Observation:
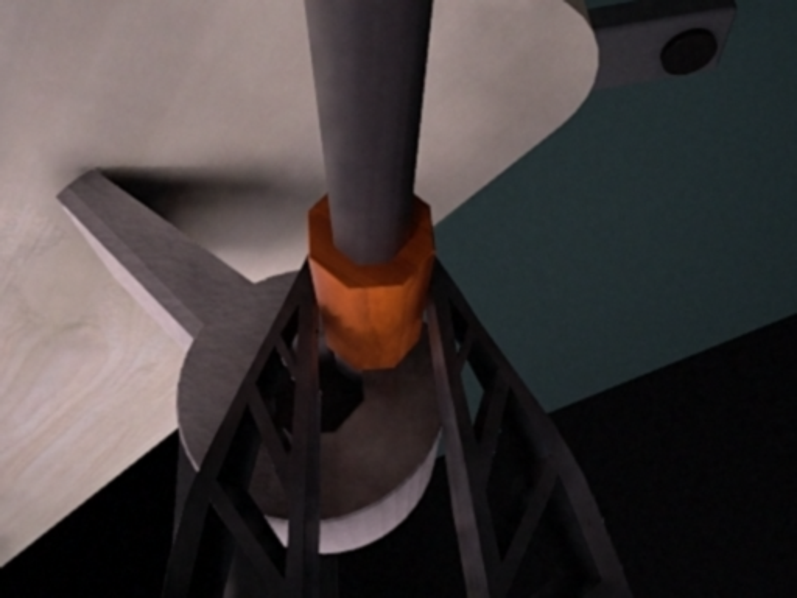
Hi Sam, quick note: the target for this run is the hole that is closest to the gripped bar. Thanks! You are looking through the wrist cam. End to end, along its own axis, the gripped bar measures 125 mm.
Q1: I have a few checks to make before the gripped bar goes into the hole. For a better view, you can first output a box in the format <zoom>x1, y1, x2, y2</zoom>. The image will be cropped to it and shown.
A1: <zoom>130, 70, 560, 500</zoom>
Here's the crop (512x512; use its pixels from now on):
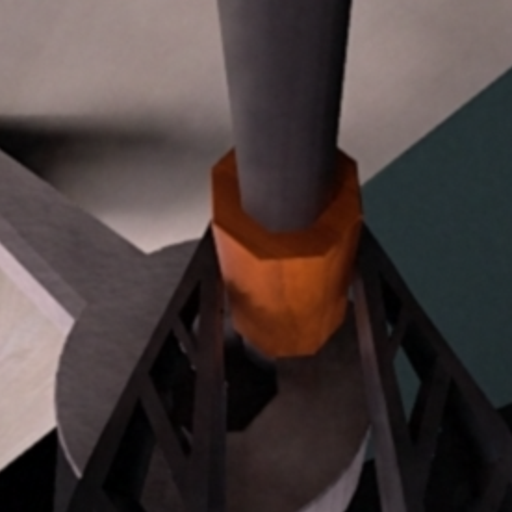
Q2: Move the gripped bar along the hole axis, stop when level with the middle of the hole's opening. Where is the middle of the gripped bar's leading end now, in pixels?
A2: (288, 325)
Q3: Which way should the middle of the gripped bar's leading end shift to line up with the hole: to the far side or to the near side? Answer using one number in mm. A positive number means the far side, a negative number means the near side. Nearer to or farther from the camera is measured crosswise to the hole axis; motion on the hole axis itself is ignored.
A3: -6.3
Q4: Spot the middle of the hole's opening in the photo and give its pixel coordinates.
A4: (216, 374)
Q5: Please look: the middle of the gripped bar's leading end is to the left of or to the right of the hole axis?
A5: right
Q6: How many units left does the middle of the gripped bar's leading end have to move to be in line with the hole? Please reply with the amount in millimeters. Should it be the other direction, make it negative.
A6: +13.0
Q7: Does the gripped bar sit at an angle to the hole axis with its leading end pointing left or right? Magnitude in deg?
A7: 0°
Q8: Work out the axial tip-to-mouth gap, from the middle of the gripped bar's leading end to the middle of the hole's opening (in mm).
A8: 8.2
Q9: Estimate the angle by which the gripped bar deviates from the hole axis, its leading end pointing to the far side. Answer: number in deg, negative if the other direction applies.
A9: +6
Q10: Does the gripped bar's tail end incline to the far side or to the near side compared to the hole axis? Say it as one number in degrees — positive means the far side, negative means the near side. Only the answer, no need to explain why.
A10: -6
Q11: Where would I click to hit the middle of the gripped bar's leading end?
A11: (287, 304)
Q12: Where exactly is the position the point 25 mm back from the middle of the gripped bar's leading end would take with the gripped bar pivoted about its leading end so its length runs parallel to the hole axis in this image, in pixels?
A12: (282, 222)
